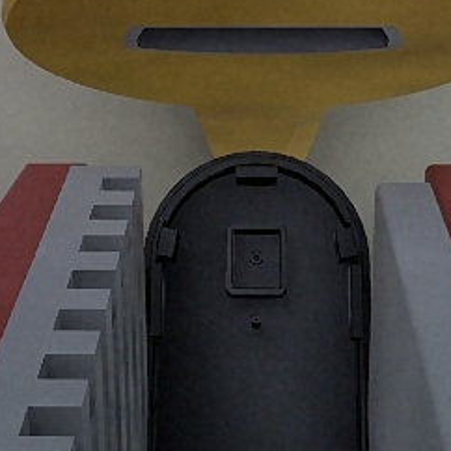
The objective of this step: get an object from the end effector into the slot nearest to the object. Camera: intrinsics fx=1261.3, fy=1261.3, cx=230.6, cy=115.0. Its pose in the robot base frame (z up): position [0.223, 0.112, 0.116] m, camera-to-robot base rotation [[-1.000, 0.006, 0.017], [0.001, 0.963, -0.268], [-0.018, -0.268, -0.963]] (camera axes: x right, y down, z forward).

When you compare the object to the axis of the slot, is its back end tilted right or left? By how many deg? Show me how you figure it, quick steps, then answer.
Leading end at (256, 150)
10 mm back along its center line: (256, 306)
If it were straight, that would be at (256, 306)
The difference has a component of 0.3 px left
At about 16.1 px/mm, that's 0.3 / 16.1 = 0.0 mm
Its back end leans asin(0.0 / 10) = 0° that way
Answer: 0°
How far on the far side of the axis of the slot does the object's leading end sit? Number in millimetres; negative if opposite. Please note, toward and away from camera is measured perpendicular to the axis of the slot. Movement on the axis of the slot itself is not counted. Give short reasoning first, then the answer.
Leading end at (256, 150), slot at (262, 40)
Gap along the axis ≈ 5.9 mm
Pushed straight in, it lands at (256, 63)
Its miss has a component of 22.7 px away from the camera
Scale that way ≈ 4.95 px/mm
Offset = 22.7 / 4.95 = 4.6 mm
Answer: 4.6
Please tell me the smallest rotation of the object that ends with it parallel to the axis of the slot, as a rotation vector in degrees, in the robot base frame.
[-1, 0, 0]
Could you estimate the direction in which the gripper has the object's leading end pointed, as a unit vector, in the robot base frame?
[-0.01, -1.00, -0.02]
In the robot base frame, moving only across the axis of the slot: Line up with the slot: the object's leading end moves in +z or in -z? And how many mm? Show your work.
Move right ≈ 0.4 mm, along [-1.00, 0.01, 0.00]
Move away from the camera ≈ -4.6 mm, along [0.00, 0.00, -1.00]
z: 0.4 × 0.0 + -4.6 × -1.0 = 4.6 mm
Answer: 4.6 mm +z
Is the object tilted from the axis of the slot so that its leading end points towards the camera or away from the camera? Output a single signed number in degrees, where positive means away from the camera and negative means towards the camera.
1
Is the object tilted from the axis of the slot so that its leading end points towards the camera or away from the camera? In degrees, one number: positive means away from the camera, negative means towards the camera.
1
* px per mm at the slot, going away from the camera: 5.2
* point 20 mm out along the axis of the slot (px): (262, 368)
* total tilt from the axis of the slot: 1°
